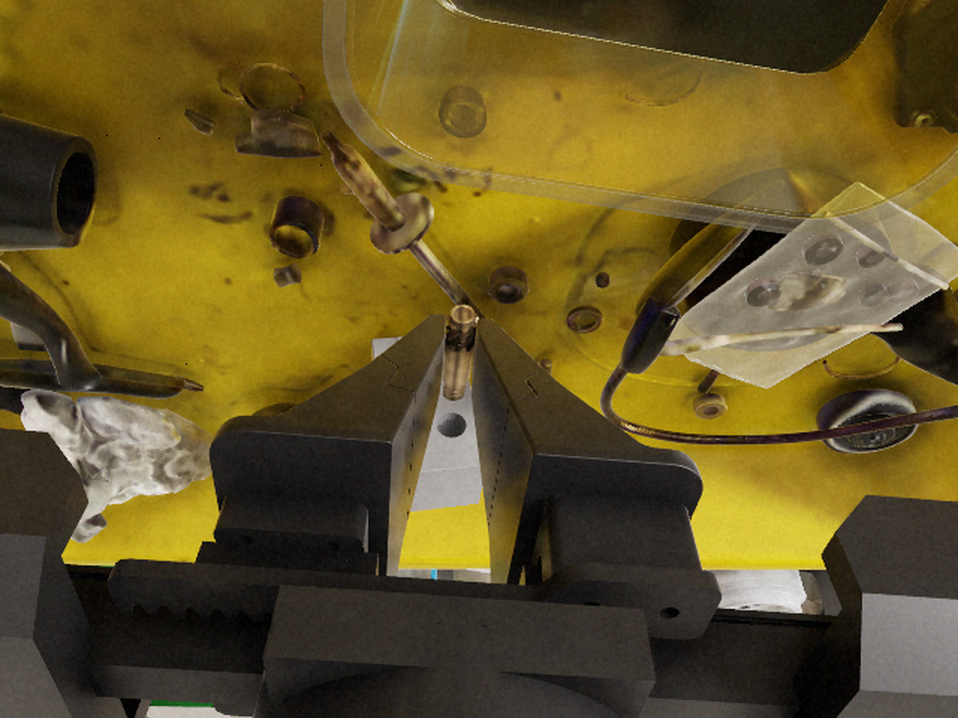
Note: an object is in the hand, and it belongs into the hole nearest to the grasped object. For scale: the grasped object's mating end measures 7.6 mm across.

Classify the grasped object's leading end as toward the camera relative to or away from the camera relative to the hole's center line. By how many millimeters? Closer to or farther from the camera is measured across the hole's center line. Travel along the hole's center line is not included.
3.2 mm away
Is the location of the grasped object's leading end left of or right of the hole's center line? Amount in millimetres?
0.5 mm left
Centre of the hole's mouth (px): (451, 424)
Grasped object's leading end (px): (453, 390)
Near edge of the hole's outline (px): (450, 437)
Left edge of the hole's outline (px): (436, 423)
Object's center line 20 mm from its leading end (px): (458, 346)
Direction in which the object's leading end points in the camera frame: [-0.10, 0.60, 0.80]
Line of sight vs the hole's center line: 33°
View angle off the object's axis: 34°
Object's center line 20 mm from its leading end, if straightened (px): (458, 345)
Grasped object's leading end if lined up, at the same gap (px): (454, 400)
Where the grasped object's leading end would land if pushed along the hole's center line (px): (450, 415)
